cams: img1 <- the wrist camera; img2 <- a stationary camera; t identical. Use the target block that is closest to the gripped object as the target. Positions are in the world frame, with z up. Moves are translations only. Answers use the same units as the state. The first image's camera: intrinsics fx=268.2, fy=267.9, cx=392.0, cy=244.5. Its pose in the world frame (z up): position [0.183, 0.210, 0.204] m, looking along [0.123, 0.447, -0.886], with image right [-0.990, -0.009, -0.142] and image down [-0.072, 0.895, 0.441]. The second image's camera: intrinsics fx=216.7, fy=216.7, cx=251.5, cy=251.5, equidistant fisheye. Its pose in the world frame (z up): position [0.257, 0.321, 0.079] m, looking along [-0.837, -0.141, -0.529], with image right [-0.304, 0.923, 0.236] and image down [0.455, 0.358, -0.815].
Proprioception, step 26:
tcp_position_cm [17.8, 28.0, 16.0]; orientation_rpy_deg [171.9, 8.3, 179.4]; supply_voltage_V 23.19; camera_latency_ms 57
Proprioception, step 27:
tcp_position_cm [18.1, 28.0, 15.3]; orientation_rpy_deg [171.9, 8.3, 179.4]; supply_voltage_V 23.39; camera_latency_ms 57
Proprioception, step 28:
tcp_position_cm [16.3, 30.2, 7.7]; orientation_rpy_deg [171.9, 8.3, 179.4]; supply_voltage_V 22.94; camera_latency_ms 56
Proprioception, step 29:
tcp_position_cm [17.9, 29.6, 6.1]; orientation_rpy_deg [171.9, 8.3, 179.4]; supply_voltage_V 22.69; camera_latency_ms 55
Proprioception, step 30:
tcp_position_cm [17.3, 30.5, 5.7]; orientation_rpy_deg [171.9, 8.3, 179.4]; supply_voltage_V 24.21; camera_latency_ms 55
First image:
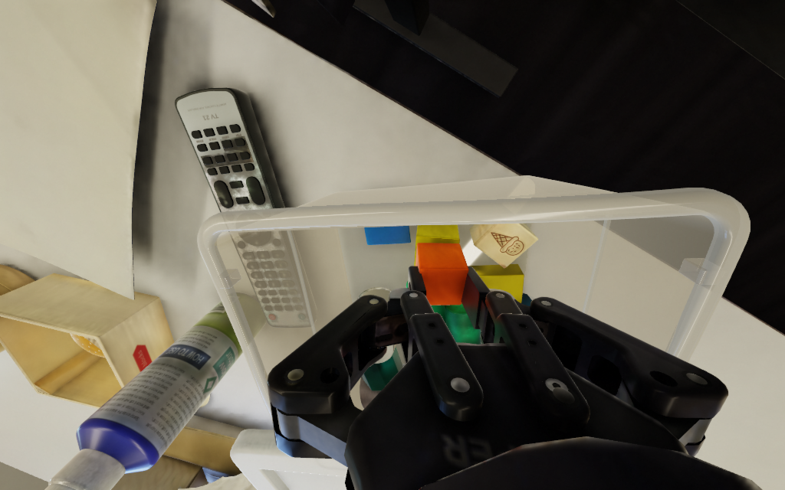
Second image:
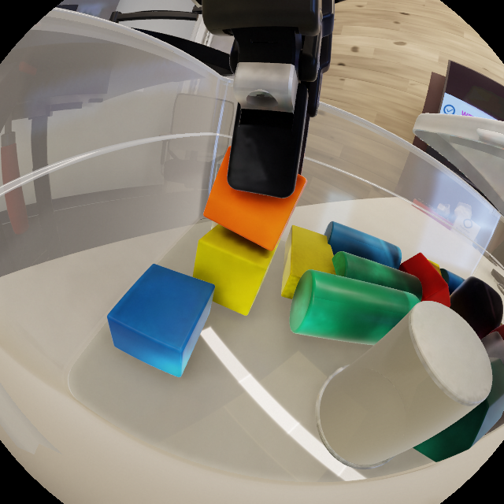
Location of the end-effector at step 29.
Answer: [17.9, 29.6, 6.1]
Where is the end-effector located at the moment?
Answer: [17.3, 30.5, 5.7]
